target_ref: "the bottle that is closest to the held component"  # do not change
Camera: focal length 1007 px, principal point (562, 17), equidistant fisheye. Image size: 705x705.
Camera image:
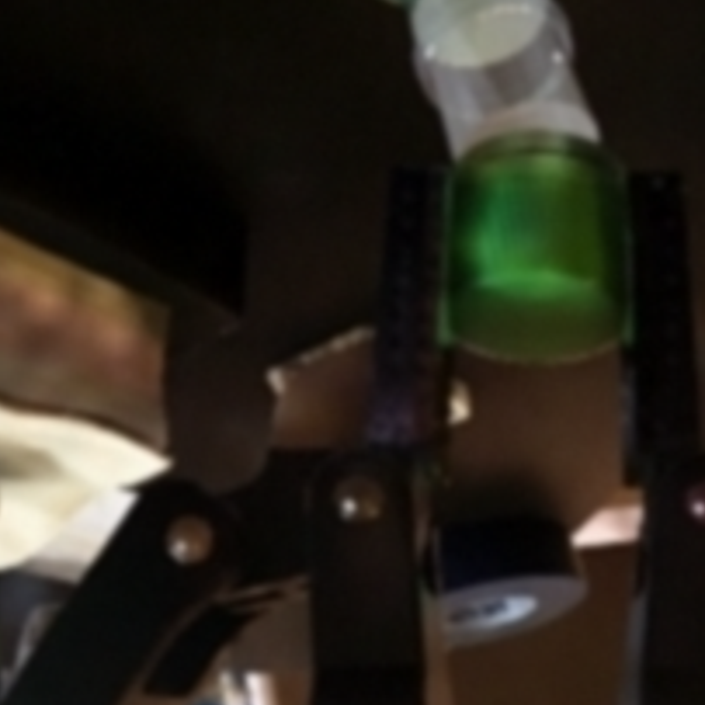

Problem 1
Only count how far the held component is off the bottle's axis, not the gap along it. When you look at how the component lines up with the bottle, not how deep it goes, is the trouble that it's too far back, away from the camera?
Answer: Yes

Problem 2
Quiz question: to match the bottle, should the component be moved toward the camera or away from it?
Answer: Toward it

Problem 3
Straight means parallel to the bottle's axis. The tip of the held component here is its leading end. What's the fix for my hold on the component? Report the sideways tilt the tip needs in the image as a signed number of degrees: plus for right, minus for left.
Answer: -17°
